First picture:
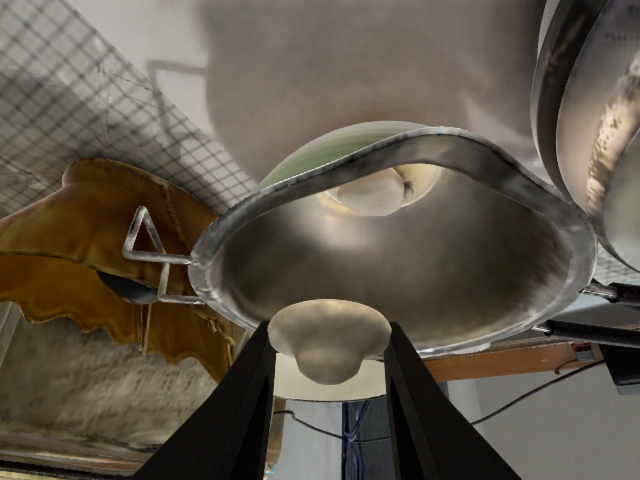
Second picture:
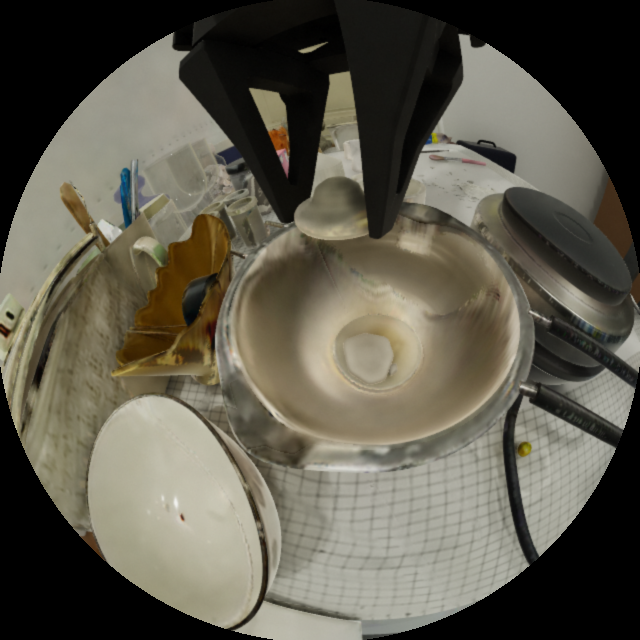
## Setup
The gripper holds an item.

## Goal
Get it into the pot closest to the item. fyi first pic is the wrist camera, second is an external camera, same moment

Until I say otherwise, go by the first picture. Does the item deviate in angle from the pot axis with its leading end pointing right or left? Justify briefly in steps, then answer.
Leading end at (329, 323)
10 mm back along its center line: (329, 356)
If it were straight, that would be at (328, 357)
The difference has a component of 0.9 px right
At about 3.54 px/mm, that's 0.9 / 3.54 = 0.3 mm
Its back end leans asin(0.3 / 10) = 2° that way, so its leading end points left
So: left
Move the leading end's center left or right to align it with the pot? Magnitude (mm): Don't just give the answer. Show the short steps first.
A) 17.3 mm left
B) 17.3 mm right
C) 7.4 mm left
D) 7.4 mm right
Leading end at (329, 323), pot at (383, 296)
Gap along the axis ≈ 15.7 mm
Pushed straight in, it lands at (330, 277)
Its miss has a component of 52.2 px left
Scale that way ≈ 3.02 px/mm
Offset = 52.2 / 3.02 = 17.3 mm
So: B
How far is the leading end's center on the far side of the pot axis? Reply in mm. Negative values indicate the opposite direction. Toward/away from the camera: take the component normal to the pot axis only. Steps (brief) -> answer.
The first picture: leading end at (329, 323), pot at (383, 296)
The second picture: leading end at (341, 218), pot at (374, 278)
Let g be the gap along the axis, d the offset away from the first picture's camera, and s the offset to the right in the first picture
s ≈ -17.3 mm
In the first picture it looks 7.6 mm out along the axis: 0.89 g + 0.45 d + 0.03 s = 7.6
In the second picture it looks 24.0 mm out along the axis: 0.72 g - 0.64 d - 0.24 s = 24.0
Solving: g = 15.8 mm, d = -13.2 mm
So: -13.2
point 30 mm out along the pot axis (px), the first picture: (388, 386)
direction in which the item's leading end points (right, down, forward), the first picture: [0.02, -0.80, 0.59]
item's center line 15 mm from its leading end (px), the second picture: (336, 183)
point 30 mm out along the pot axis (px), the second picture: (369, 203)
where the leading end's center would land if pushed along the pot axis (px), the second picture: (346, 250)
